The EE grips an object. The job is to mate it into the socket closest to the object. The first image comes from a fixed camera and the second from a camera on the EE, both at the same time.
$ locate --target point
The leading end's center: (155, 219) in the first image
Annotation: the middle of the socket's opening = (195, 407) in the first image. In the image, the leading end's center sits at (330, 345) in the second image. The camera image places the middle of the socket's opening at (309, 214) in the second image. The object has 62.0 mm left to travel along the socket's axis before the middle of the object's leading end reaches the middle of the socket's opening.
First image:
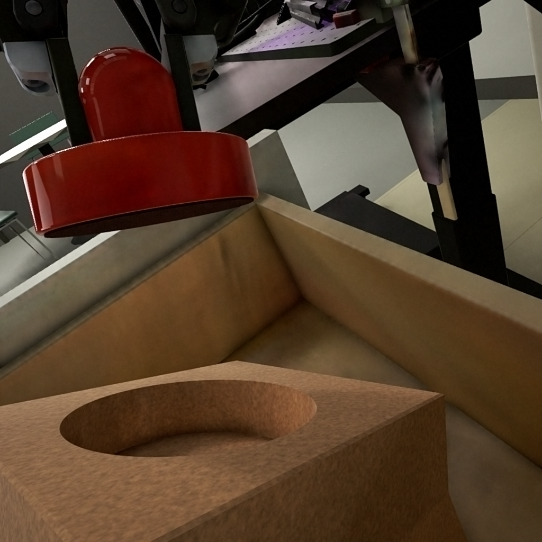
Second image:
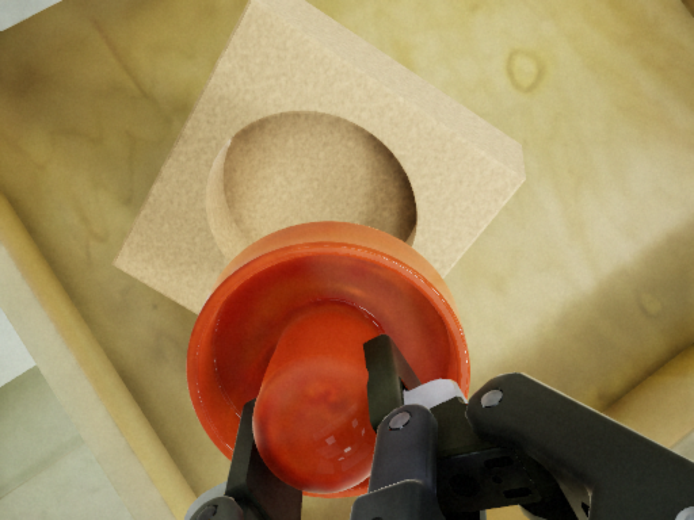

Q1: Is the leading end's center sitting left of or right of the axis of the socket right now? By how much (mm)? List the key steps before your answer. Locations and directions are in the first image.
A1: Leading end at (155, 219), socket at (195, 407)
Gap along the axis ≈ 62.0 mm
Pushed straight in, it lands at (158, 396)
Its miss has a component of 37.0 px left
Scale that way ≈ 3.11 px/mm
Offset = 37.0 / 3.11 = 11.9 mm
Answer: 11.9 mm left
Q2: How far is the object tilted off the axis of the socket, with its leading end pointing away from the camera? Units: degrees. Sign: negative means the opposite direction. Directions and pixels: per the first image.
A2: 6
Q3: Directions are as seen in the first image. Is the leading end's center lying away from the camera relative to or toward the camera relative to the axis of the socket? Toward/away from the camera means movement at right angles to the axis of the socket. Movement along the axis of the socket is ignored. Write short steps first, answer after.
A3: The first image: leading end at (155, 219), socket at (195, 407)
The second image: leading end at (330, 345), socket at (309, 214)
Let g be the gap along the axis, d the offset away from the first image's camera, and s the offset to the right in the first image
s ≈ -11.9 mm
In the first image it looks 64.3 mm out along the axis: 0.96 g + 0.27 d + 0.01 s = 64.3
In the second image it looks 21.1 mm across the axis (right is positive): 0.76 d - 0.65 s = 21.1
Solving: g = 62.2 mm, d = 17.6 mm
Answer: Away
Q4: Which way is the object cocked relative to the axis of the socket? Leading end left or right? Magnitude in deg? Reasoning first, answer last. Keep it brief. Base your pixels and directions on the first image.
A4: Leading end at (155, 219)
50 mm back along its center line: (123, 74)
If it were straight, that would be at (153, 80)
The difference has a component of 28.9 px left
At about 3.0 px/mm, that's 28.9 / 3.0 = 9.6 mm
Its tail end leans asin(9.6 / 50) = 11° that way, so its leading end points right
Answer: 11° right
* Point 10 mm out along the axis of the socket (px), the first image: (194, 374)
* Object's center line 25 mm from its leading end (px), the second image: (326, 387)
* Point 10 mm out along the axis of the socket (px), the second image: (303, 227)
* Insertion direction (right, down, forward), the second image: [0.15, -0.48, 0.86]
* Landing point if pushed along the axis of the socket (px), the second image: (361, 245)
